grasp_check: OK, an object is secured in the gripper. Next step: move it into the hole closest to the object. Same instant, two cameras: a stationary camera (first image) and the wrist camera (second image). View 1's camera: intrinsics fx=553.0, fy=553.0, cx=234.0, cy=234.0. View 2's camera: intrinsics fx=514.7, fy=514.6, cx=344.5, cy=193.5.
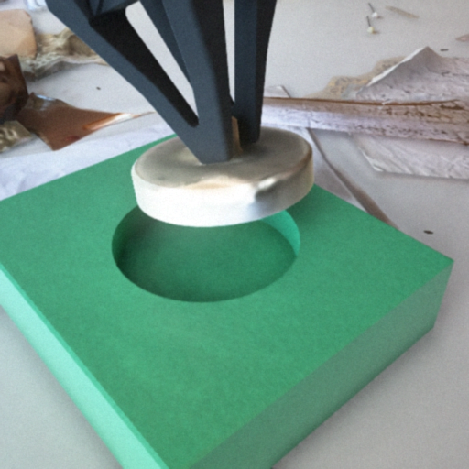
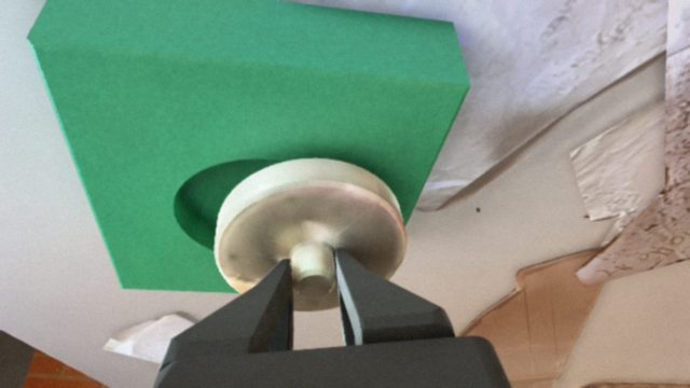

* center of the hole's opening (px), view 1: [206, 235]
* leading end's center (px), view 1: [225, 187]
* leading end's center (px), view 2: [310, 228]
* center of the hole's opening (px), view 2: [265, 217]
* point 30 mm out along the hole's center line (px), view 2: [260, 285]
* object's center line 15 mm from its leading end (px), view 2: [312, 258]
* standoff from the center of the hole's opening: 10.1 mm
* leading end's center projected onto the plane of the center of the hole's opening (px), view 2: [310, 206]
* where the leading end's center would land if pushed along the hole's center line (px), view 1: [225, 208]
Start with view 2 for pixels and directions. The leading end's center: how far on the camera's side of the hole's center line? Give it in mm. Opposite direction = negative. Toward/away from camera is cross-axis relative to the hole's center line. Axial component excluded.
7.9
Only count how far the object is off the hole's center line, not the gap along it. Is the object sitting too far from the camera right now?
No
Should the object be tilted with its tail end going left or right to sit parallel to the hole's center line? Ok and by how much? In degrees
2.2° left
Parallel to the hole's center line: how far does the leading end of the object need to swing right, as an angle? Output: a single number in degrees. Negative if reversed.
2.2
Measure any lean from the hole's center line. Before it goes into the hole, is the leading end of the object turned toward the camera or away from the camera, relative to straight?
away
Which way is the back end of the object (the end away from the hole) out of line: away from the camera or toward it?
Toward it
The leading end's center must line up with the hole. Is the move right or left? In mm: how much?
17.7 mm left
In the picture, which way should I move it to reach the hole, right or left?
left
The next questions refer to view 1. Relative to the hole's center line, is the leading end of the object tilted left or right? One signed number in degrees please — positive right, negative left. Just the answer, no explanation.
5.7
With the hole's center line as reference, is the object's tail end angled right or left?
left
